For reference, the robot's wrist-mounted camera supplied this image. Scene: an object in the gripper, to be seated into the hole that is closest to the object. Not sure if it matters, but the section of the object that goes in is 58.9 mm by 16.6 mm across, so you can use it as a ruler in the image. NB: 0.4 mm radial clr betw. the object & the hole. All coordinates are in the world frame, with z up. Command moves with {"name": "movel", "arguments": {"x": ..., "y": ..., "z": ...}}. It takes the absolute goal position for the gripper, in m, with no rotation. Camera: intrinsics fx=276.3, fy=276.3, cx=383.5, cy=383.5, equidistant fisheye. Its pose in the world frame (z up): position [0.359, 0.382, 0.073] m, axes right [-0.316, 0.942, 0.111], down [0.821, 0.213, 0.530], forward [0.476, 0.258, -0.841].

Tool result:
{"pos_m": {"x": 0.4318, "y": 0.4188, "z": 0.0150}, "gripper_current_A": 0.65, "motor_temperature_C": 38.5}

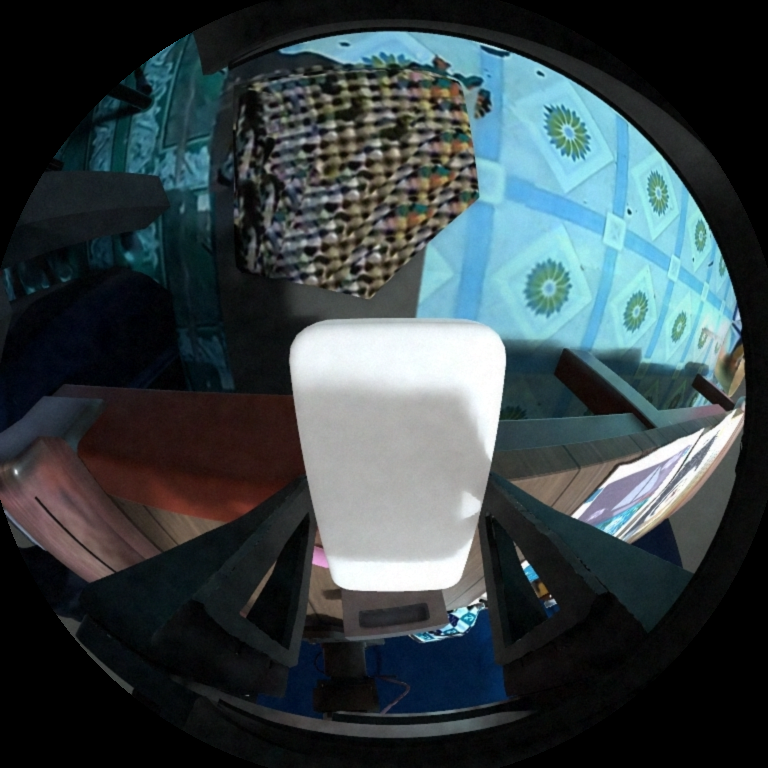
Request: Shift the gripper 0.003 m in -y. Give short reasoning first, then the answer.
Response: Now at {"x": 0.4318, "y": 0.4188, "z": 0.0150}
Move by {"x": 0.0000, "y": -0.0030, "z": 0.0000}
x: 0.4318 + 0.0000 = 0.4318
y: 0.4188 - 0.0030 = 0.4158
z: 0.0150 + 0.0000 = 0.0150
Answer: {"name": "movel", "arguments": {"x": 0.4318, "y": 0.4158, "z": 0.0150}}

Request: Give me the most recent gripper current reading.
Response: 0.65 A

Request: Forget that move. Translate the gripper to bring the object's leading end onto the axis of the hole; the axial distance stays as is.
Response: {"name": "movel", "arguments": {"x": 0.4318, "y": 0.4187, "z": 0.0144}}
